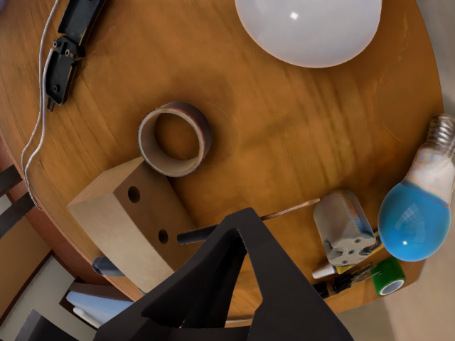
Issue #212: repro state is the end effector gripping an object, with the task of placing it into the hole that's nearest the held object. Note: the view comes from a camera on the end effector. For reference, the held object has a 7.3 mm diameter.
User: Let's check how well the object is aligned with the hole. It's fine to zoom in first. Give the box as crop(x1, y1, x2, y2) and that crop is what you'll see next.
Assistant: crop(130, 190, 240, 300)
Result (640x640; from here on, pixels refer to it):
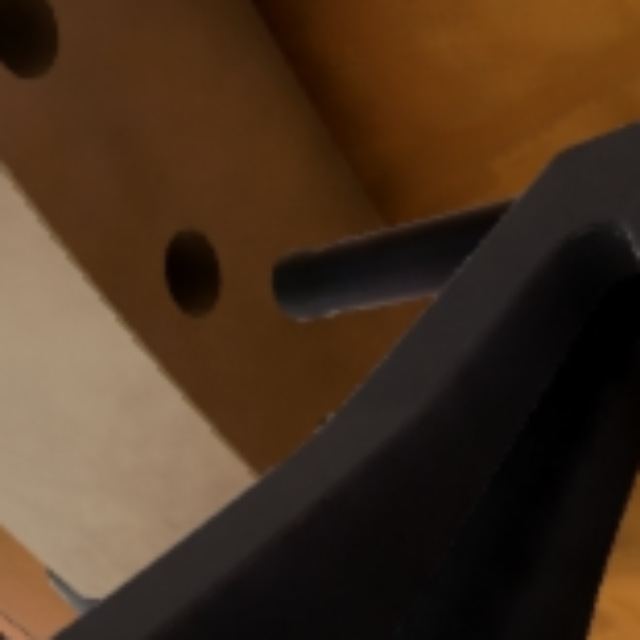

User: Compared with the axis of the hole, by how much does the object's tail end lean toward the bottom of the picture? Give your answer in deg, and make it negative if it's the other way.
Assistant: -4.4

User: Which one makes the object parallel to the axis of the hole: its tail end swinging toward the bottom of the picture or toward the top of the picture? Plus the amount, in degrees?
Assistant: down, 4.4°

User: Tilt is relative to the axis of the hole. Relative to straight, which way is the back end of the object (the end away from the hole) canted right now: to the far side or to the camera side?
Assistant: Camera side

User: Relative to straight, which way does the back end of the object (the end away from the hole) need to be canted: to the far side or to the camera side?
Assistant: Far side

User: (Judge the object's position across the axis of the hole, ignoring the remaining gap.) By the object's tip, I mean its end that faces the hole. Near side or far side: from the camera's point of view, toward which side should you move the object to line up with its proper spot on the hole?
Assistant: Far side

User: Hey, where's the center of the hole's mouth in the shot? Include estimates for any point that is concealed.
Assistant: [193, 273]

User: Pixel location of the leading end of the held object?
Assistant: [293, 286]

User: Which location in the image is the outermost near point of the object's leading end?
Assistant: [267, 290]

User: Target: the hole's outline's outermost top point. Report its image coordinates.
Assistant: [188, 227]

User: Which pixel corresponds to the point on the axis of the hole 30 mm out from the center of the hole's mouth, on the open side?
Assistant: [437, 243]

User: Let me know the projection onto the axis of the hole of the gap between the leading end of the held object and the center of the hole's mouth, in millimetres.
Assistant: 14.1 mm

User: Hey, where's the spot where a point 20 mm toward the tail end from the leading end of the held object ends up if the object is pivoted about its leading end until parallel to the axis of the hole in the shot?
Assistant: [470, 265]

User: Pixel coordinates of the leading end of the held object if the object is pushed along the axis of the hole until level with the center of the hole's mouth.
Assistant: [185, 297]
